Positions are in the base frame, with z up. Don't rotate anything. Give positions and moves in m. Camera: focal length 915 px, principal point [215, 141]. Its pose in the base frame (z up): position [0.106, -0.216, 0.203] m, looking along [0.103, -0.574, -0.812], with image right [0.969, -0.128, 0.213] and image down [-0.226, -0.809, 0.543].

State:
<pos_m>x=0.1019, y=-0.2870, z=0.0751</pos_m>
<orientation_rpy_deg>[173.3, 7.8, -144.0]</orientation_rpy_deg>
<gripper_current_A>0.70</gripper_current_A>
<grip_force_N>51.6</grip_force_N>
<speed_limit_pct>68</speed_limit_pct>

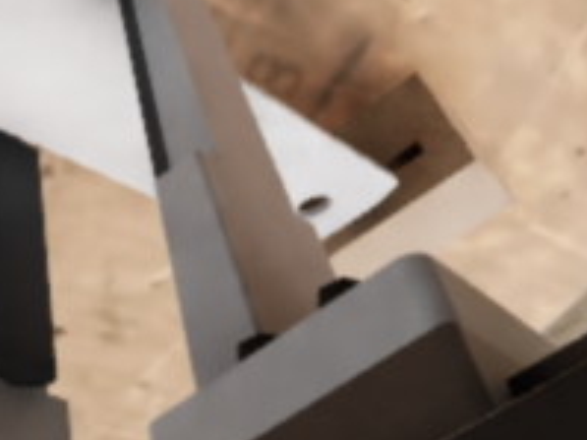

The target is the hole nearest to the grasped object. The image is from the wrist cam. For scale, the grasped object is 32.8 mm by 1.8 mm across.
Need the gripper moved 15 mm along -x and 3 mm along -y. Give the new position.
x=0.0869, y=-0.2900, z=0.0751
